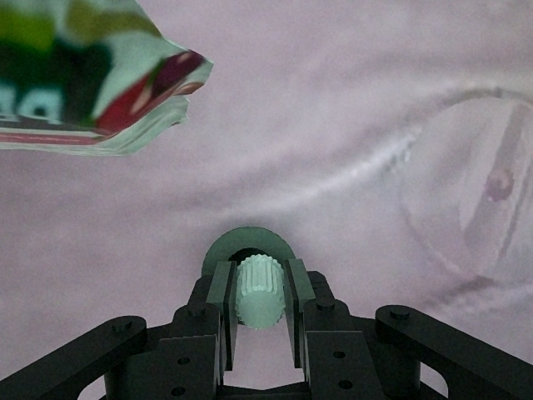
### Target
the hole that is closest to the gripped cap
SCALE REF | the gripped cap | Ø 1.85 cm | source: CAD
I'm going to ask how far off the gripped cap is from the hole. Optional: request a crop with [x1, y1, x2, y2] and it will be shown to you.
[180, 210, 300, 330]
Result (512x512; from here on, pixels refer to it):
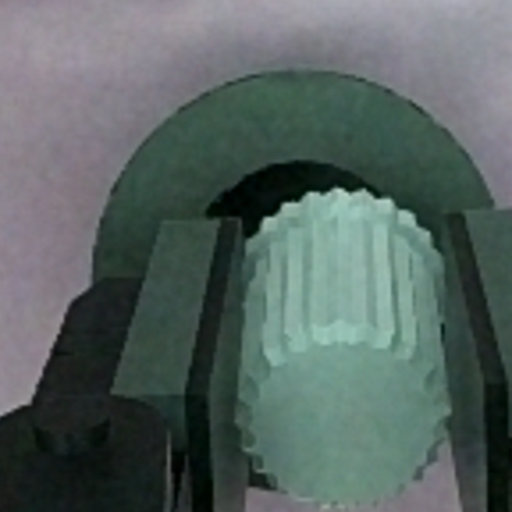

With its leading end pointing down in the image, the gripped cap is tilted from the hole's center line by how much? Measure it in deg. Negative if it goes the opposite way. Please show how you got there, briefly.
Leading end at (340, 284)
20 mm back along its center line: (342, 401)
If it were straight, that would be at (343, 301)
The difference has a component of 101.7 px down in the image
At about 13.15 px/mm, that's 101.7 / 13.15 = 7.7 mm
Its back end leans asin(7.7 / 20) = 23° that way, so its leading end points up in the image
So: -23
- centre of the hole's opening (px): (300, 278)
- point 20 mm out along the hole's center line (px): (296, 294)
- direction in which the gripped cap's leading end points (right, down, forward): [-0.02, -0.28, 0.96]
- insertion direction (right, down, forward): [-0.03, 0.12, 0.99]
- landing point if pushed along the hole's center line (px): (340, 279)
